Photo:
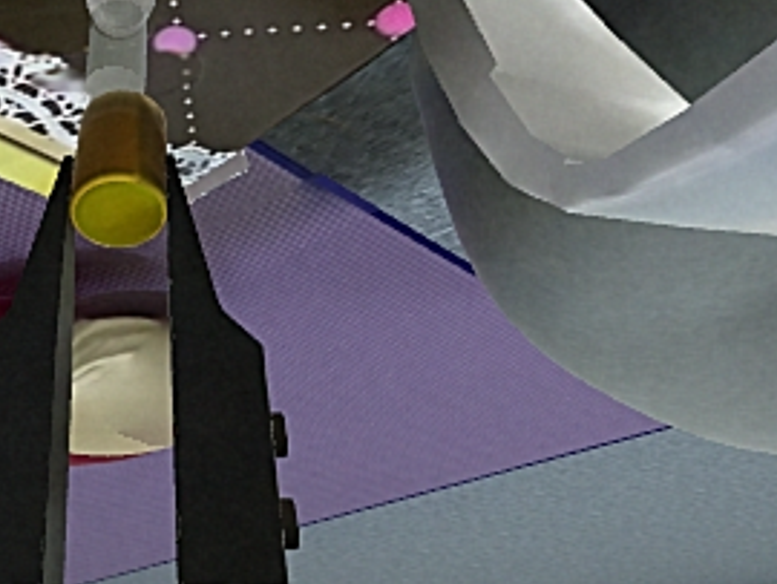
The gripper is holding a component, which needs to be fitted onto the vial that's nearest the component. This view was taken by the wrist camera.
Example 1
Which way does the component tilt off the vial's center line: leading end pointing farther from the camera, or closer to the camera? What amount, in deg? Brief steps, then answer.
Leading end at x=122, y=125
20 mm back along its center line: x=119, y=198
If it were straight, that would be at x=118, y=214
The difference has a component of 13.6 px closer to the camera
At about 3.35 px/mm, that's 13.6 / 3.35 = 4.1 mm
Its rear end leans asin(4.1 / 20) = 12° that way, so its leading end points farther from the camera
So: Farther, 12°
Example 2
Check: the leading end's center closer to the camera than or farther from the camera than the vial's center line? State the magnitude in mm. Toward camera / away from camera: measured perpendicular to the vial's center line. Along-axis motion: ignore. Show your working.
Leading end at x=122, y=125, vial at x=114, y=87
Gap along the axis ≈ 10.3 mm
Pushed straight on, it lands at x=124, y=86
Its miss has a component of 1.5 px closer to the camera
Scale that way ≈ 3.32 px/mm
Offset = 1.5 / 3.32 = 0.5 mm
So: Closer, 0.5 mm
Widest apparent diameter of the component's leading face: 86 px
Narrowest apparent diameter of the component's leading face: 68 px
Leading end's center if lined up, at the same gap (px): x=112, y=126
